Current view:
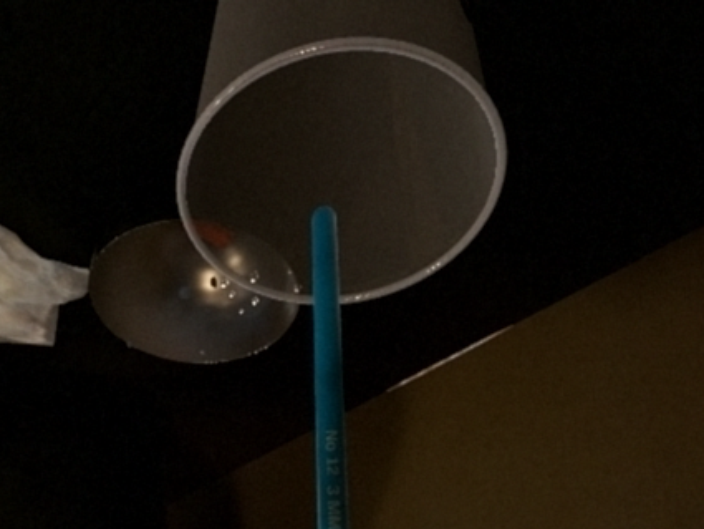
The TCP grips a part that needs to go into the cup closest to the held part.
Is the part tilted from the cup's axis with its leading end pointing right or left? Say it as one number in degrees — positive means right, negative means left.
-1

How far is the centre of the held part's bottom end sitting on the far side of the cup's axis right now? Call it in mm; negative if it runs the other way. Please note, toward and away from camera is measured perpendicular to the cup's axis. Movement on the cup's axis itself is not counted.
0.1

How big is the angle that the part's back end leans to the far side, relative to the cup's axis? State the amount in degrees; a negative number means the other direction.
-12

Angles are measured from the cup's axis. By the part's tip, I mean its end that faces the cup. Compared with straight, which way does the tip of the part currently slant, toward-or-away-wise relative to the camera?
Away from the camera

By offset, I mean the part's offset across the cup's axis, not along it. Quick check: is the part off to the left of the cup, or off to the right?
It's off to the left.

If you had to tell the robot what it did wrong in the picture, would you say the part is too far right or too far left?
I'd say it's too far left.
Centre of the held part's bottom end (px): (324, 216)
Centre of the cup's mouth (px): (336, 199)
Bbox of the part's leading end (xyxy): [312, 205, 335, 226]
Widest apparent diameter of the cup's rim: 316 px
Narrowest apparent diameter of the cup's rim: 244 px
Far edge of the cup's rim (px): (335, 301)
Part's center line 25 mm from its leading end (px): (325, 271)
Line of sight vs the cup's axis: 46°
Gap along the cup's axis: 5.8 mm
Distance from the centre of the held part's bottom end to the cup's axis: 3.8 mm
